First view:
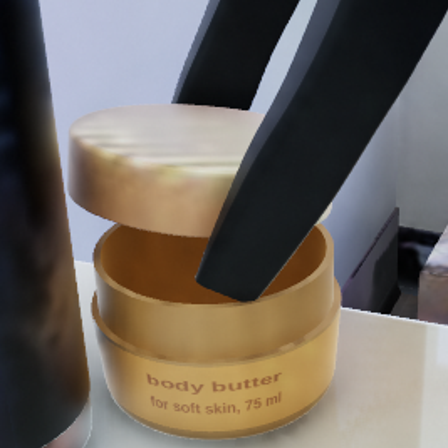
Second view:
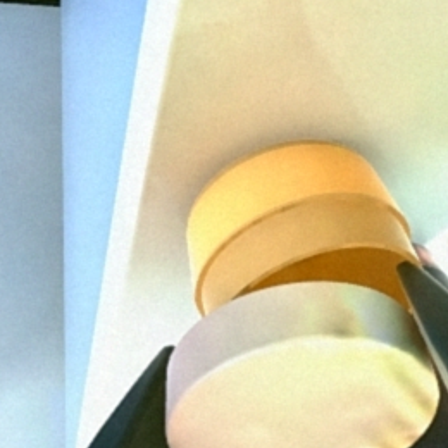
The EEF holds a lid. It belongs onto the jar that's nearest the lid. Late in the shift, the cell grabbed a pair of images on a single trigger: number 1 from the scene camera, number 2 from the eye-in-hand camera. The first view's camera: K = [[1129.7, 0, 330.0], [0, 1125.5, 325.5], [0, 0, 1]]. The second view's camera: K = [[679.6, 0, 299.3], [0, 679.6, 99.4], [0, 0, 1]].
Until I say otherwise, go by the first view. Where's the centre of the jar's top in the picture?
(214, 247)

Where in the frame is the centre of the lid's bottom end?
(201, 195)

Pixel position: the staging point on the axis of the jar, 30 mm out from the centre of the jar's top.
(208, 144)

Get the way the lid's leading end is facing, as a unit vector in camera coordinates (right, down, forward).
[-0.11, 0.92, 0.39]

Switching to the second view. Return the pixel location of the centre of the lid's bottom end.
(297, 365)

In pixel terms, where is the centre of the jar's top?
(322, 315)

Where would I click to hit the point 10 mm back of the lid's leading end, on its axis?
(302, 398)

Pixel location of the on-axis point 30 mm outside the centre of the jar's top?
(358, 414)

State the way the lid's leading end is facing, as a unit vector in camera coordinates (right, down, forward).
[-0.14, -0.58, 0.81]

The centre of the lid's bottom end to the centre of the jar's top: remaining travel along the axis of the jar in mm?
10.5 mm

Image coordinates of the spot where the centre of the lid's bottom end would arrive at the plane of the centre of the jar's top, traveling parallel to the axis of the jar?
(287, 333)

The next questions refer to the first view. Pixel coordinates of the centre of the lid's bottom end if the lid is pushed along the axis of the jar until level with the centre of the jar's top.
(203, 229)

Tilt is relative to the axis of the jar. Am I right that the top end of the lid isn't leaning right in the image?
No

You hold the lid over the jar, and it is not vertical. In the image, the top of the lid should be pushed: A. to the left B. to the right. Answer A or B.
A

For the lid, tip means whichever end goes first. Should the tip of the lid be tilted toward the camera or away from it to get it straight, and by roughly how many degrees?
Away from the camera, 8°

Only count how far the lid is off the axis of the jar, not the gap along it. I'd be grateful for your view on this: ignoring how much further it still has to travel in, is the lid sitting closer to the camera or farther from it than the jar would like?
farther

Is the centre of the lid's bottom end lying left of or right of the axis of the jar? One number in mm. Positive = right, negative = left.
-2.6

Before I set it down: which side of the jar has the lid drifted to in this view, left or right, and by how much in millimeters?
Left, 2.6 millimeters

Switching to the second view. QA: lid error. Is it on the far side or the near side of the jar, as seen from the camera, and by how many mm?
Far side, 2.6 mm

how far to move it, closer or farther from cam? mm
closer, 2.6 mm
